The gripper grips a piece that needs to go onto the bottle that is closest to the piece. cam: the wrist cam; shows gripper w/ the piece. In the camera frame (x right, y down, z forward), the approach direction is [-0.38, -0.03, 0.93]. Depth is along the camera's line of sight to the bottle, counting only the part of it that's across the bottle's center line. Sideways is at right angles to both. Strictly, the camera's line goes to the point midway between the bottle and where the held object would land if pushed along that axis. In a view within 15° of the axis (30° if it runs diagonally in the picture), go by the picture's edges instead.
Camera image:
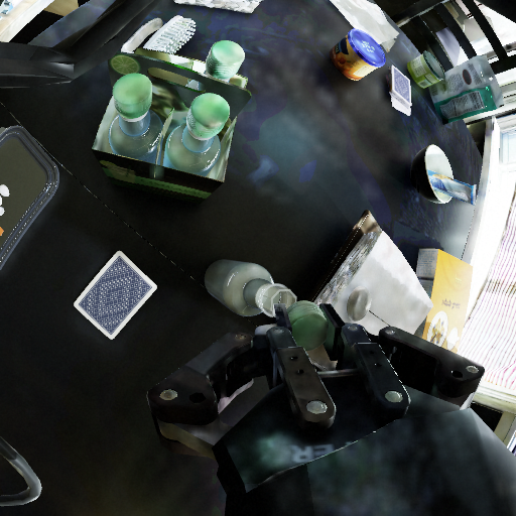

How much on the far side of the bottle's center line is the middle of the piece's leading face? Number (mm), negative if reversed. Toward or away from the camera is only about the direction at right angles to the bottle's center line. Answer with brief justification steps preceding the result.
Leading end at (302, 318), bottle at (283, 303)
Gap along the axis ≈ 12.4 mm
Pushed straight on, it lands at (292, 314)
Its miss has a component of 12.4 px further from the camera
Scale that way ≈ 1.27 px/mm
Offset = 12.4 / 1.27 = 9.8 mm
=> +9.8
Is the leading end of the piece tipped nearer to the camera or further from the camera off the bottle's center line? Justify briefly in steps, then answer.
Leading end at (302, 318)
20 mm back along its center line: (308, 333)
If it were straight, that would be at (320, 326)
The difference has a component of 6.4 px nearer to the camera
At about 1.36 px/mm, that's 6.4 / 1.36 = 4.7 mm
Its tail end leans asin(4.7 / 20) = 14° that way, so its leading end points further from the camera
=> Further
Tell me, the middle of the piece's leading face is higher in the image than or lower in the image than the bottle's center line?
Lower
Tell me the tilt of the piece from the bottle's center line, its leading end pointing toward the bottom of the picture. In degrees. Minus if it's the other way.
-19
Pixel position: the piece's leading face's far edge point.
(318, 326)
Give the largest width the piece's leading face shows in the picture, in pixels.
39
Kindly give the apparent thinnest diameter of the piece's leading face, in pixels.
34
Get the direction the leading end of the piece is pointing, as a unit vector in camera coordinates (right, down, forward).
[-0.02, -0.22, 0.98]
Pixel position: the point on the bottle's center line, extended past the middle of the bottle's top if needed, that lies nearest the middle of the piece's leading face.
(293, 307)
